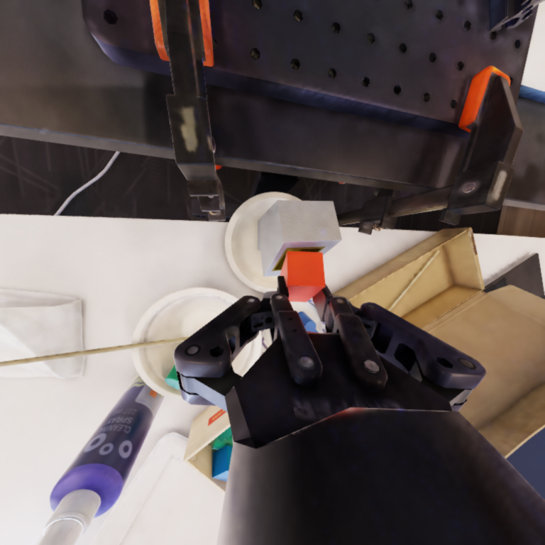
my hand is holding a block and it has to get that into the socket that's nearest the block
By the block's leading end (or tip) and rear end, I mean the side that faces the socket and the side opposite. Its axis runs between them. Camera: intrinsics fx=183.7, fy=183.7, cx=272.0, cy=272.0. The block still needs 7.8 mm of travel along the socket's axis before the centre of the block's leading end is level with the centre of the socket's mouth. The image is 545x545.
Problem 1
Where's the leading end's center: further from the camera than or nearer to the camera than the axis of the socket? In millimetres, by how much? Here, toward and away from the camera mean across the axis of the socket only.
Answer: Hard to tell from this view: probably between 13.0 mm nearer and 2.0 mm further. I'd look again from closer, or from another side.

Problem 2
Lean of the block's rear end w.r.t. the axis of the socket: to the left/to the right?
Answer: Left

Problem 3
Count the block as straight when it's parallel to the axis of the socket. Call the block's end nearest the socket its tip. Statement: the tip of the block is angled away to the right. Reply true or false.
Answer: true

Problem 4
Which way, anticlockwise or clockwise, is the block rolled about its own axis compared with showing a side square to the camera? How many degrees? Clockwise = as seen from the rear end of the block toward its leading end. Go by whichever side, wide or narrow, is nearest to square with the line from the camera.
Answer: Clockwise, 12°

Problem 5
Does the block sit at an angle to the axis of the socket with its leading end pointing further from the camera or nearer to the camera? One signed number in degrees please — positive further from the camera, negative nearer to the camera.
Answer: +7

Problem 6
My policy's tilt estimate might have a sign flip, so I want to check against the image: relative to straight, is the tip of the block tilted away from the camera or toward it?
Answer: The tip is tilted away from the camera.

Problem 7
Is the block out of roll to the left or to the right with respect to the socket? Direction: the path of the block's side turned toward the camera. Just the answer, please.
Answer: Left

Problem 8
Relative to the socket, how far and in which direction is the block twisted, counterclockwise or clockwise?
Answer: It's twisted 7° counterclockwise.
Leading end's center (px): (297, 265)
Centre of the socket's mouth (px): (294, 260)
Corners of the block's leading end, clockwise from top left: (287, 250), (322, 252), (305, 276), (279, 275)
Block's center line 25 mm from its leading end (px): (298, 290)
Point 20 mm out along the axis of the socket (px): (297, 279)
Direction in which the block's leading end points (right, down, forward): [0.01, -0.94, 0.35]
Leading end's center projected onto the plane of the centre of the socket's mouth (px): (296, 257)
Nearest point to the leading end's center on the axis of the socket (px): (295, 268)
